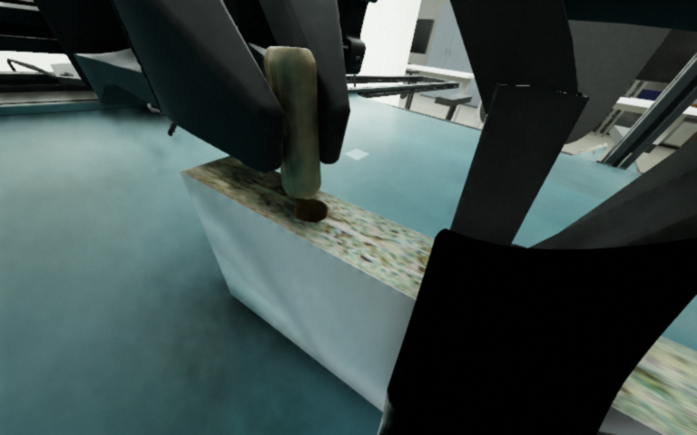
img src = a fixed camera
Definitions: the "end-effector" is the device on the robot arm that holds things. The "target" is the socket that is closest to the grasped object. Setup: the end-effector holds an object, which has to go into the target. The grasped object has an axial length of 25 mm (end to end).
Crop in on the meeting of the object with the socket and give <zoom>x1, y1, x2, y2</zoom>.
<zoom>150, 0, 440, 290</zoom>
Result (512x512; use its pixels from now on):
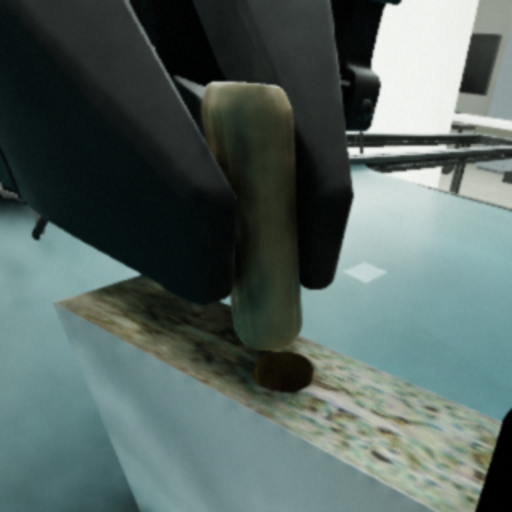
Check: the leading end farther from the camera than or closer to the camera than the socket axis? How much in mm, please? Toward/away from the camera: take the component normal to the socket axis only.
3 mm farther
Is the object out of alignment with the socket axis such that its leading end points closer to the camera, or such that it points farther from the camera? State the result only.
closer
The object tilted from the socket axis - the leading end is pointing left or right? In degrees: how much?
3 deg right
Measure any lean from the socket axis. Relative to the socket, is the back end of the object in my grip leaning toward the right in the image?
No
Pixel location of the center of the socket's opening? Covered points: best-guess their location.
x=283, y=371
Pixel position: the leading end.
x=270, y=340
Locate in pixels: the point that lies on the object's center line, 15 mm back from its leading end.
x=257, y=206
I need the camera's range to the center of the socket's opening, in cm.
4.7 cm
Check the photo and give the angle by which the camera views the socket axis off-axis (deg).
53
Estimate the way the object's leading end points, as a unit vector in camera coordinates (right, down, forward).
[-0.03, 0.83, 0.56]
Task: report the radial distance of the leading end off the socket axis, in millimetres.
3
